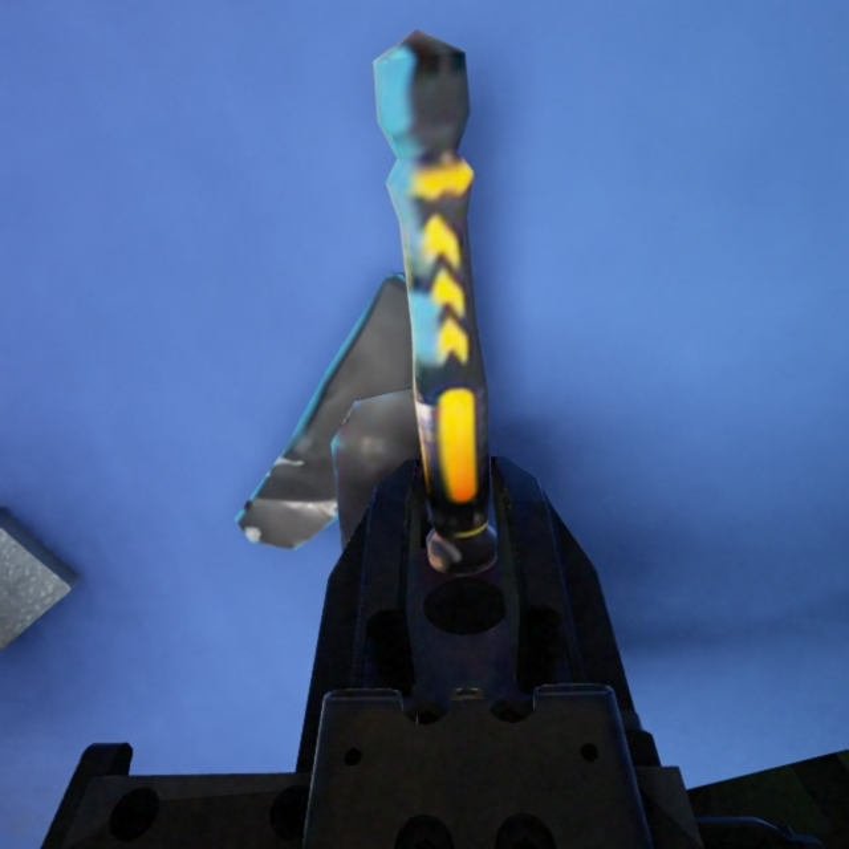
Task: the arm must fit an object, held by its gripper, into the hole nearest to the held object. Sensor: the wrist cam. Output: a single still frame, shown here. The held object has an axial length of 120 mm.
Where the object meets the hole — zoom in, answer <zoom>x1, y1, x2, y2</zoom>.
<zoom>280, 300, 700, 720</zoom>
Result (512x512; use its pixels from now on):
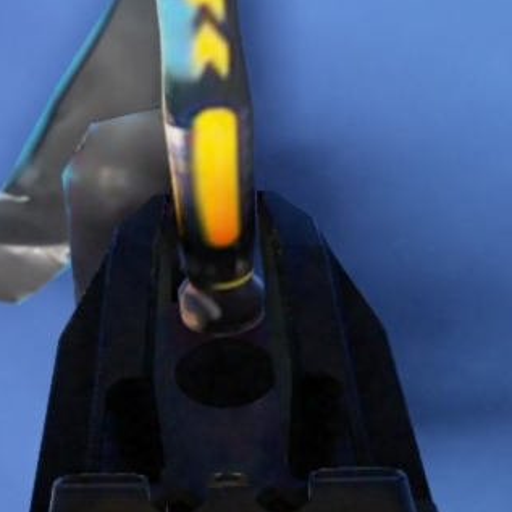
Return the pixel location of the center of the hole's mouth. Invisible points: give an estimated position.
(226, 371)
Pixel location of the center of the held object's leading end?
(222, 312)
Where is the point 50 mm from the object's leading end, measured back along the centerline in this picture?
(206, 127)
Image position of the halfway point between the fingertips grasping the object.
(213, 199)
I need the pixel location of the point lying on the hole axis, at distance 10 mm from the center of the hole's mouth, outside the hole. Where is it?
(224, 341)
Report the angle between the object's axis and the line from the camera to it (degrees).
41°
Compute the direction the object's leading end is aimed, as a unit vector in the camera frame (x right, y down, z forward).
[0.10, 0.81, 0.59]
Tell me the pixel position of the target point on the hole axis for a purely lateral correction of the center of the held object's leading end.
(224, 351)
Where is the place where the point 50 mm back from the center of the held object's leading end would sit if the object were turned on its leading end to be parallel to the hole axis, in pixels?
(210, 127)
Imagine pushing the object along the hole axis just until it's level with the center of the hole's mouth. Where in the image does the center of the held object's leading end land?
(223, 332)
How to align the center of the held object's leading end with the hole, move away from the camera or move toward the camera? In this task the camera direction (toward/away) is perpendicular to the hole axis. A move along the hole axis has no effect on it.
Toward
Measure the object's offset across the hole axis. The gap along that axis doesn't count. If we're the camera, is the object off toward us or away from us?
away from us
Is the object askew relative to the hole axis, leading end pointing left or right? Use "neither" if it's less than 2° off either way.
neither
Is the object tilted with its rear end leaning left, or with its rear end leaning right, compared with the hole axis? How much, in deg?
Left, 1°
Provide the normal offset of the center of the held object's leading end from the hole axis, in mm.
10.8 mm
